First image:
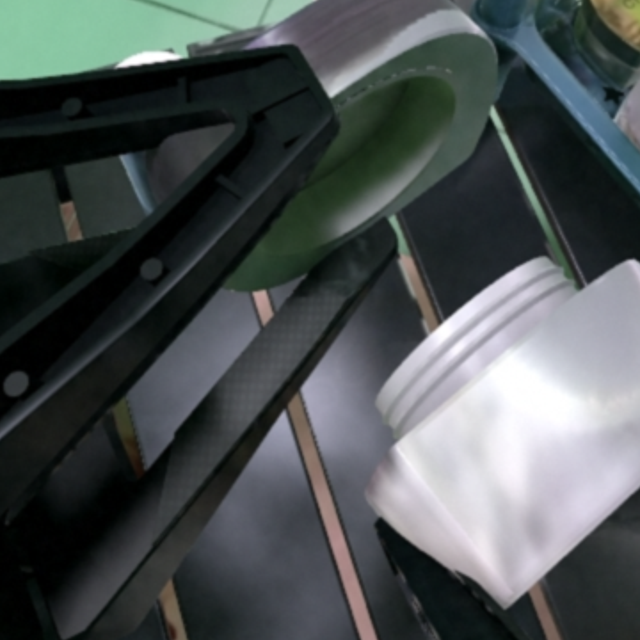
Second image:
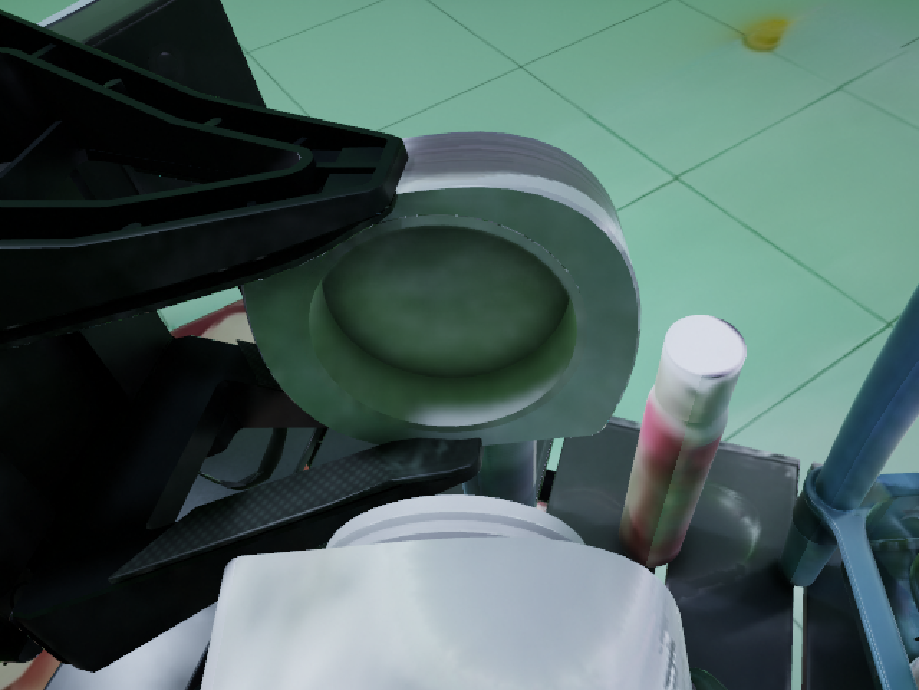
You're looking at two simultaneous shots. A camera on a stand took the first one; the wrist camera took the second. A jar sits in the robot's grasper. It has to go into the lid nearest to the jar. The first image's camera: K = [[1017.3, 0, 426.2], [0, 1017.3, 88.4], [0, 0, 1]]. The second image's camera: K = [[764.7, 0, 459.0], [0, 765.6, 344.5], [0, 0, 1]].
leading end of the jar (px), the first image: (464, 332)
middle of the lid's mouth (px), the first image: (359, 169)
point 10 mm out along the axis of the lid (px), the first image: (398, 217)
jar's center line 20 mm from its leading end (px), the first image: (549, 435)
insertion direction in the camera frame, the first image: [-0.61, -0.67, 0.42]
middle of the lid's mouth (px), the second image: (442, 338)
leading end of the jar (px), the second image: (456, 568)
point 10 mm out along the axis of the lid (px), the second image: (439, 389)
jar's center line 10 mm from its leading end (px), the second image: (456, 641)
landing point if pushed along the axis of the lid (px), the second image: (462, 427)
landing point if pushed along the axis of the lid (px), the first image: (371, 218)
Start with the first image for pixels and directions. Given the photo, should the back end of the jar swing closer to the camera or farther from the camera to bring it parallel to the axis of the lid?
closer
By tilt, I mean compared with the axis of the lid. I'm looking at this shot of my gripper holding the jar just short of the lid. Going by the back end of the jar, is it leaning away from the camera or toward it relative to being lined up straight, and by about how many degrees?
Away from the camera, 3°
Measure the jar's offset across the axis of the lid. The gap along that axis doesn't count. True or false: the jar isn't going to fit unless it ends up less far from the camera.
True
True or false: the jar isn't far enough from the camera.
False
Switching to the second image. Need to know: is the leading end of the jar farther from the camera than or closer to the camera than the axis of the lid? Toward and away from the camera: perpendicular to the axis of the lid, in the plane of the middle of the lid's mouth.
farther
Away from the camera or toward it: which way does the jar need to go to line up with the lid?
toward
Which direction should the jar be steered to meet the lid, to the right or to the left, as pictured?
It should be steered to the left.
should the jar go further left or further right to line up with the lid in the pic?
further left
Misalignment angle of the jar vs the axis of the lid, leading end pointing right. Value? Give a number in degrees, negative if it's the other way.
-1
